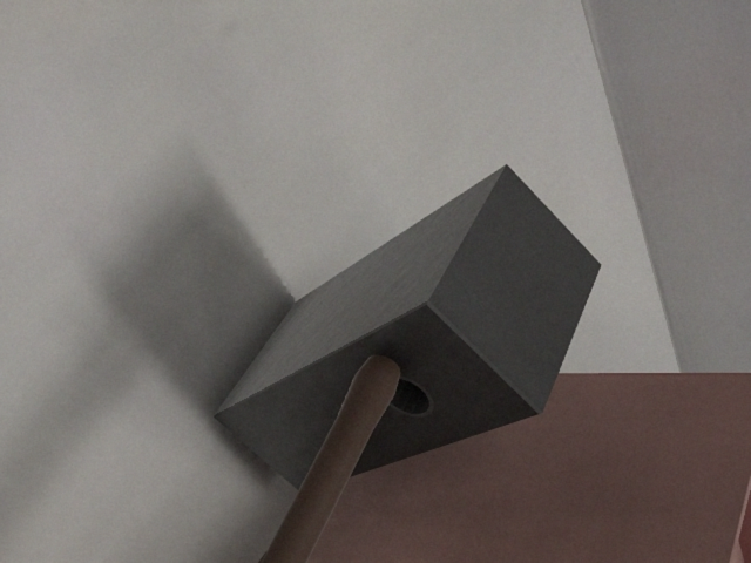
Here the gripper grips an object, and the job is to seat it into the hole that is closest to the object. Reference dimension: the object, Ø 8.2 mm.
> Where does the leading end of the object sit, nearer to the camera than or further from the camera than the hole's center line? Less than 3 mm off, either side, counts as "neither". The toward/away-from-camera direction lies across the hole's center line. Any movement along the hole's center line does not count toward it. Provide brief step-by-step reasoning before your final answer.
Leading end at [384, 366], hole at [405, 396]
Gap along the axis ≈ 1.5 mm
Pushed straight in, it lands at [387, 361]
Its miss has a component of 21.2 px nearer to the camera
Scale that way ≈ 2.95 px/mm
Offset = 21.2 / 2.95 = 7.2 mm
Final answer: Nearer
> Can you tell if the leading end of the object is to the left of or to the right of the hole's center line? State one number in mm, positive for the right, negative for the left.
-6.5
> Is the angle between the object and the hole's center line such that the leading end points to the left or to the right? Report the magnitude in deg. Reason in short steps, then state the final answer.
Leading end at [384, 366]
30 mm back along its center line: [316, 498]
If it were straight, that would be at [310, 493]
The difference has a component of 7.6 px to the right
At about 5.94 px/mm, that's 7.6 / 5.94 = 1.3 mm
Its tail end leans asin(1.3 / 30) = 2° that way, so its leading end points to the left
Final answer: 2 degrees left
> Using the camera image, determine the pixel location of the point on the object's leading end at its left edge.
[367, 357]
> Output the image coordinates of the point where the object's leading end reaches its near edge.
[389, 357]
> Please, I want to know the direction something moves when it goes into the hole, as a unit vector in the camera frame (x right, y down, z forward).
[0.42, -0.65, 0.64]
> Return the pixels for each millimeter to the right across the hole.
5.1
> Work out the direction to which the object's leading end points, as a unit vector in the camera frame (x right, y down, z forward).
[0.39, -0.68, 0.63]
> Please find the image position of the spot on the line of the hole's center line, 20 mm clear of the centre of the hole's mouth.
[362, 476]
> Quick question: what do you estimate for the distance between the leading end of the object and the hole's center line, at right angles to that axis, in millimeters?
9.7
